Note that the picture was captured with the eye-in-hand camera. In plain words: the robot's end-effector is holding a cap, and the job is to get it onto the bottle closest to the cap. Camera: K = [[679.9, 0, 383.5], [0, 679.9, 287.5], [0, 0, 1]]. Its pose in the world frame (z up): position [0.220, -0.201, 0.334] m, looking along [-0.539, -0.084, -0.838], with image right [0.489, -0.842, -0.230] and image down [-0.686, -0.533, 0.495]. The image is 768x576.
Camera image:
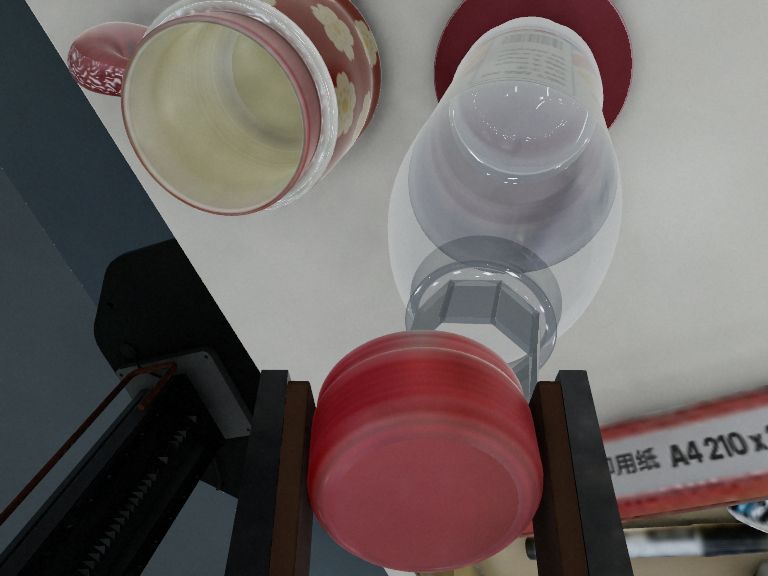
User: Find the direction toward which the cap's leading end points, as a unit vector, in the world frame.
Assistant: [-0.11, 0.19, -0.98]
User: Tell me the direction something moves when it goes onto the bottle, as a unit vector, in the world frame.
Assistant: [0.00, 0.00, -1.00]
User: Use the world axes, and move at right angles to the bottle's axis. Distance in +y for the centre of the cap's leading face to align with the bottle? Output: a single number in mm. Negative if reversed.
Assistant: -9.9
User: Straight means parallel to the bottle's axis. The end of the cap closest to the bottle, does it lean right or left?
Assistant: It leans left.
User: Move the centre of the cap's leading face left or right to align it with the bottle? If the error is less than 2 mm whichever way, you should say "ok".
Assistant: right
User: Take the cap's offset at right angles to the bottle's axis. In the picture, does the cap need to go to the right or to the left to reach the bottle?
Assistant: It needs to go to the right.
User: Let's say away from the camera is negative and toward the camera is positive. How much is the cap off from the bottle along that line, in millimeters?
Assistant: +10.3 mm
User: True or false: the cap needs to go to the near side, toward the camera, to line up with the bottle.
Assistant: False
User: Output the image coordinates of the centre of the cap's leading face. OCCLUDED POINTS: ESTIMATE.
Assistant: (420, 413)
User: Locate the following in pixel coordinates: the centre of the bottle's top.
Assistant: (469, 372)
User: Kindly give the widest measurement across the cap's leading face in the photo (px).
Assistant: 207
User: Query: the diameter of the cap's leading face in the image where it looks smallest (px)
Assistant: 159
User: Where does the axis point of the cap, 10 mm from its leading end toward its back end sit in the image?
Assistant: (423, 461)
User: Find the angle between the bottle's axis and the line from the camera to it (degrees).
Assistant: 38
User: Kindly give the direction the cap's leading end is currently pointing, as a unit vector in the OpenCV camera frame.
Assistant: [0.01, -0.51, 0.86]
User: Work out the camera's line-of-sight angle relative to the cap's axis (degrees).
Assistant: 41
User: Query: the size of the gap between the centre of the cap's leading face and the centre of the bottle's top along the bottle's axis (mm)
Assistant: 26.4
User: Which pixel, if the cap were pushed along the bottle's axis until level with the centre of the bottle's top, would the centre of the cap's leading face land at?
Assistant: (446, 321)
